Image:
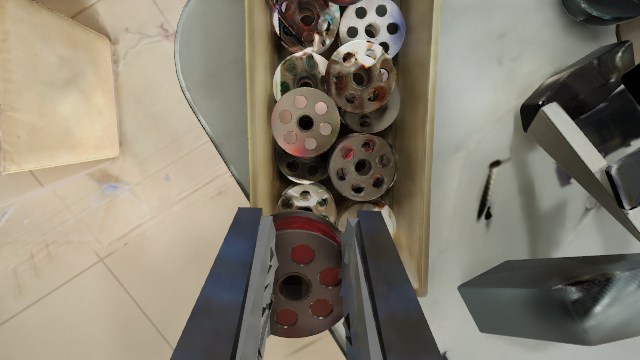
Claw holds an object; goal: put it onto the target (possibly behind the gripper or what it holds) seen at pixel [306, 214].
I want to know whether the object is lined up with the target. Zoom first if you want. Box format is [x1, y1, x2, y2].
[150, 100, 410, 360]
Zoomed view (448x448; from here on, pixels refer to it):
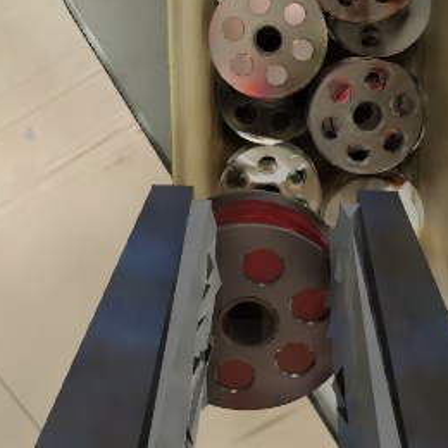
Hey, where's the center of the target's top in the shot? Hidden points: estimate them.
(269, 197)
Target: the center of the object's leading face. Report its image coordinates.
(251, 275)
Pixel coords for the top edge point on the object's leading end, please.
(249, 188)
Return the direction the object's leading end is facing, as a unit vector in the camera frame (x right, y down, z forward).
[-0.04, -0.30, 0.95]
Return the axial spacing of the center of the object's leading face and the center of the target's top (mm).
62.4
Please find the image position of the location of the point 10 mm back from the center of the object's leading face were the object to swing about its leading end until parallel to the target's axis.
(248, 308)
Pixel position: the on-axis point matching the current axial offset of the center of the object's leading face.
(267, 315)
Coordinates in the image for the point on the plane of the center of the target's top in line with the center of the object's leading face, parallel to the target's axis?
(260, 173)
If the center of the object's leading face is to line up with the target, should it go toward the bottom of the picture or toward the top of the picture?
down
